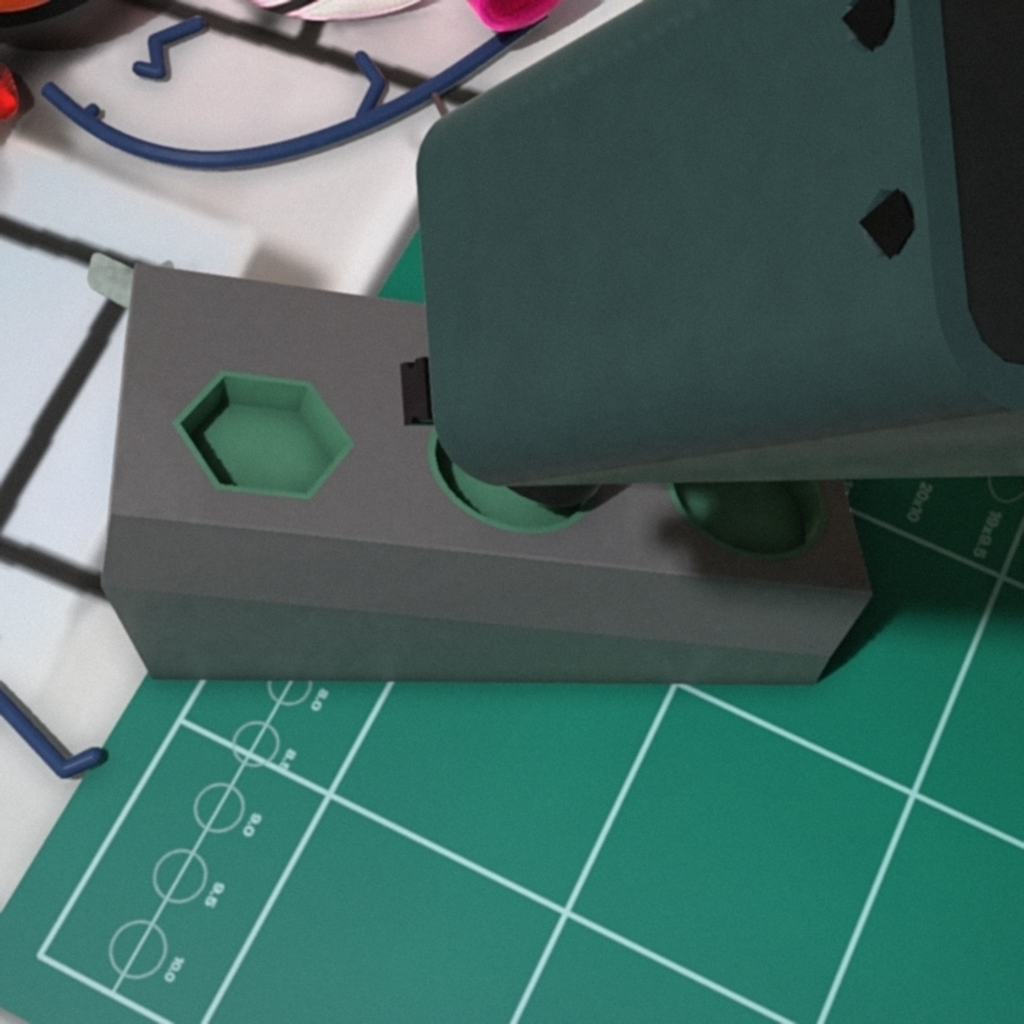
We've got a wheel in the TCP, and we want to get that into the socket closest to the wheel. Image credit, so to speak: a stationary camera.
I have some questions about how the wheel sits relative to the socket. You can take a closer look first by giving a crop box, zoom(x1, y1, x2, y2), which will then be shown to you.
zoom(360, 320, 690, 650)
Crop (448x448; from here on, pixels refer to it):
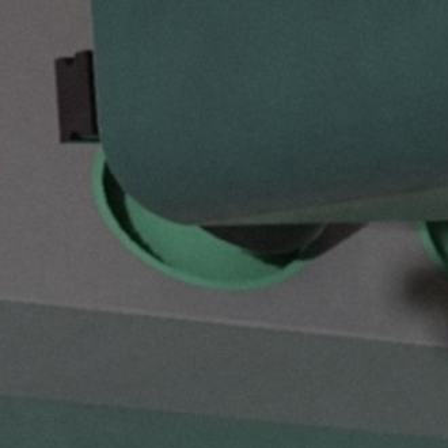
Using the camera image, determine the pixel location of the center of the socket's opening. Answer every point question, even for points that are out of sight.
(209,195)
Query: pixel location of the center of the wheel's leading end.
(237,188)
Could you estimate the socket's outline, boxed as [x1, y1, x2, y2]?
[101, 113, 314, 281]
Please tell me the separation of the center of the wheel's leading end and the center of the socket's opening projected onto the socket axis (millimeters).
4.7 mm
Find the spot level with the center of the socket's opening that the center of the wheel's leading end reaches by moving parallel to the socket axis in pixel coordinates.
(227,211)
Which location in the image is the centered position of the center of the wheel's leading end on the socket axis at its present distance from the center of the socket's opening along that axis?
(218,171)
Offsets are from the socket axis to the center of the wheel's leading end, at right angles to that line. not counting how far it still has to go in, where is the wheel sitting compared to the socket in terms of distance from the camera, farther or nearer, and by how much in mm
nearer, 1.6 mm
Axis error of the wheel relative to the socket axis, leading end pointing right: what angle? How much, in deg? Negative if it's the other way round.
-6
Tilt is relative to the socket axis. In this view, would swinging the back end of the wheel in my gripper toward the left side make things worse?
No
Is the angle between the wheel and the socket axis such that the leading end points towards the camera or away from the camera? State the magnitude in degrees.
towards, 10°
